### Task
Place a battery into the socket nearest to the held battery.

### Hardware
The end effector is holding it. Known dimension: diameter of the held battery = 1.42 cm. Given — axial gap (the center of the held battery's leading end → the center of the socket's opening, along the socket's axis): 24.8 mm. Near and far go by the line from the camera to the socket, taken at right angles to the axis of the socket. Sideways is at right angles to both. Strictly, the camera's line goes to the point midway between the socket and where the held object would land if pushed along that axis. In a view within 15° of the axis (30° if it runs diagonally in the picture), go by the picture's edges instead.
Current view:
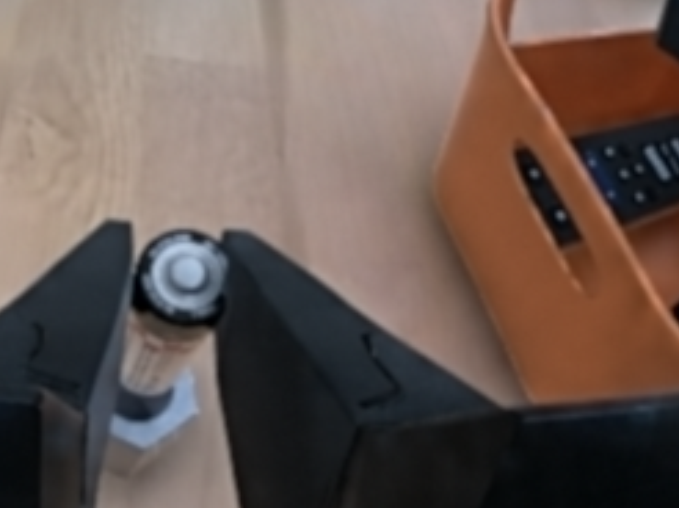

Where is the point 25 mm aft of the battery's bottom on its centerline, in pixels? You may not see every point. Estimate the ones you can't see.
x=164, y=324

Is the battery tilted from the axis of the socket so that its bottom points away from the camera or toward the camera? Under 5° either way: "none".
away

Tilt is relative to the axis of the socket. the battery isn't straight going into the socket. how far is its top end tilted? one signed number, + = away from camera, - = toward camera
-7°

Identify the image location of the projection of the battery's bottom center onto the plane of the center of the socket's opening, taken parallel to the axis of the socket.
x=130, y=397

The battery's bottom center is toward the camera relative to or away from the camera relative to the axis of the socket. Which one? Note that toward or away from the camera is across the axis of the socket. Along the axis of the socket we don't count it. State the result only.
toward

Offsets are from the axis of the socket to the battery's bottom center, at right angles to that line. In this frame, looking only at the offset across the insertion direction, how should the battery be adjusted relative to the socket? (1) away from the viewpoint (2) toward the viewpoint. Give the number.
1

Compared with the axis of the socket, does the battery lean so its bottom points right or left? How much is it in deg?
0°

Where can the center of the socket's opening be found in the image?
x=137, y=387

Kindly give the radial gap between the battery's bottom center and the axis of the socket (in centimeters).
0.29 cm
